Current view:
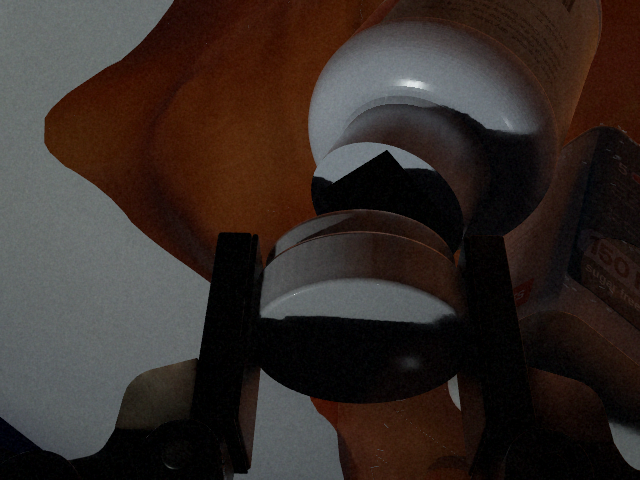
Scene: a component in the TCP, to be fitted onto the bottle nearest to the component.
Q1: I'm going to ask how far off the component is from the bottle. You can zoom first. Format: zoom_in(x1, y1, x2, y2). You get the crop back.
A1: zoom_in(240, 140, 550, 450)
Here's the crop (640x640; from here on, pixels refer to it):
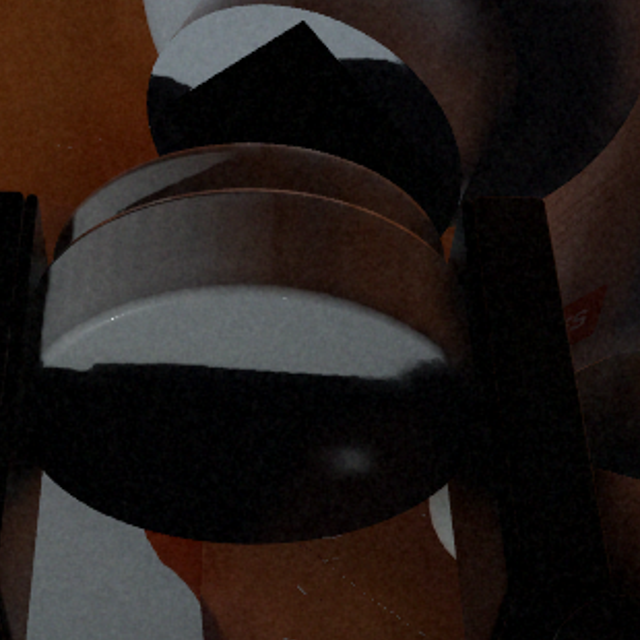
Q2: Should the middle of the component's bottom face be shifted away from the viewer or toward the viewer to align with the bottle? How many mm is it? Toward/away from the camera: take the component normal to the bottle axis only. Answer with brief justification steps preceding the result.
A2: Leading end at [247, 279], bottle at [297, 148]
Gap along the axis ≈ 12.0 mm
Pushed straight on, it lands at [293, 199]
Its miss has a component of 45.6 px away from the viewer
Scale that way ≈ 7.36 px/mm
Offset = 45.6 / 7.36 = 6.2 mm
Answer: toward, 6.2 mm
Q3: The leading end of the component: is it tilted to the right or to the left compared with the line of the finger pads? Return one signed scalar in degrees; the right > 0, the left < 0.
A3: 0
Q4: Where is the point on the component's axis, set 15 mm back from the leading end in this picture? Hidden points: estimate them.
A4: [247, 416]
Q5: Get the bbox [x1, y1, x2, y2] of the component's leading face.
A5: [52, 143, 445, 389]
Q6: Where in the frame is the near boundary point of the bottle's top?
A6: [365, 32]
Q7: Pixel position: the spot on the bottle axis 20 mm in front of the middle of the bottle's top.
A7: [214, 287]
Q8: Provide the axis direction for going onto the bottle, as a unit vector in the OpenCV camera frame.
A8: [0.42, -0.62, 0.66]
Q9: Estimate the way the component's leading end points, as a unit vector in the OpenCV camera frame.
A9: [0.04, -0.75, 0.66]
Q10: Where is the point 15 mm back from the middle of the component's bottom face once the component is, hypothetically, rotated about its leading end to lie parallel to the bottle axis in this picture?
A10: [181, 394]
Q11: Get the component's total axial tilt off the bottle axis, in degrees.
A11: 23°
